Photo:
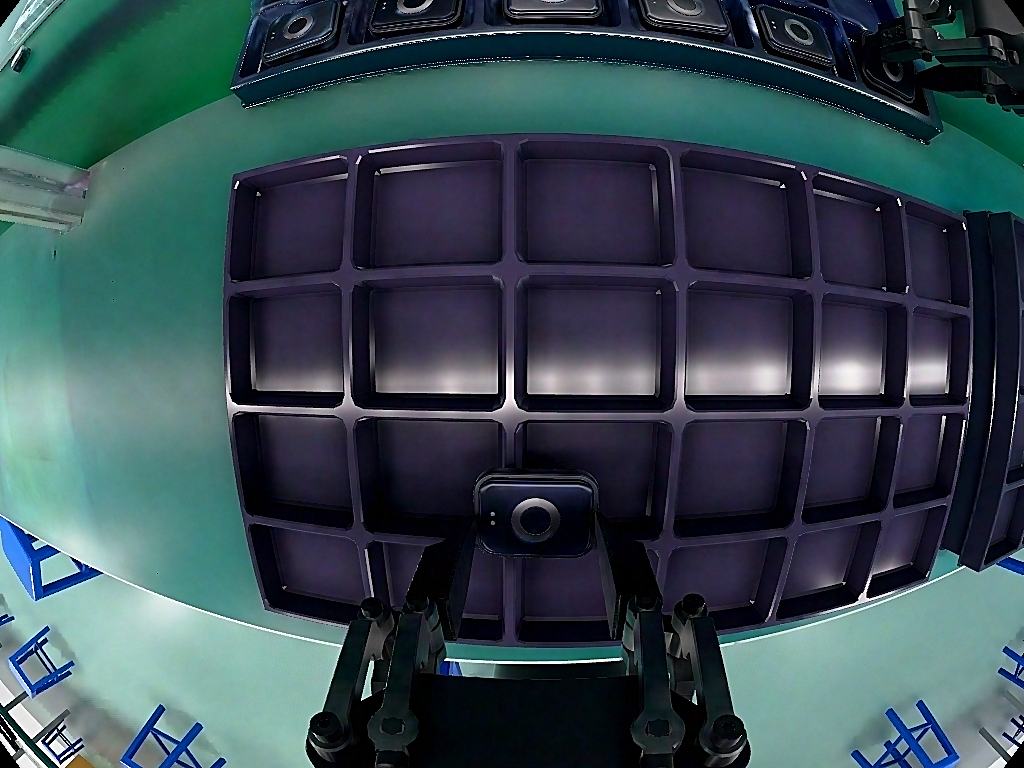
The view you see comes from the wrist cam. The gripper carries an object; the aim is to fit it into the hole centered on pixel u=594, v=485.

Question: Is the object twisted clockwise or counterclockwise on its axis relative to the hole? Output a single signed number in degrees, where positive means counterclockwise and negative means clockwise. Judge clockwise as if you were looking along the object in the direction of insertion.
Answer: 0
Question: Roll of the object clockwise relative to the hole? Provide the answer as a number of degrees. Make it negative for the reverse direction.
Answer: 0
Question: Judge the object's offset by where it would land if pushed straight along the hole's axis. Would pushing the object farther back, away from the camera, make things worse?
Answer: Yes
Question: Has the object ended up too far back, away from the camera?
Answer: Yes
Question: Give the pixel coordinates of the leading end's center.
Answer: (536, 510)
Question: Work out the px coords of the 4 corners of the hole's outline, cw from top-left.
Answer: (514, 420), (674, 420), (662, 540), (514, 542)
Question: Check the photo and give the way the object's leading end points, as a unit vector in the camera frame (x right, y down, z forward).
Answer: [0.07, -0.11, 0.99]
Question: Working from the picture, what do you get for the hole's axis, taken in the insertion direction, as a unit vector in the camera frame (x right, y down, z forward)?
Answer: [0.06, -0.11, 0.99]
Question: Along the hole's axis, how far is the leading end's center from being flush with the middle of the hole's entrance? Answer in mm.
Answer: 2.9 mm
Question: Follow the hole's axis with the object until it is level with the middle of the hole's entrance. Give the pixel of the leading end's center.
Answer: (536, 507)
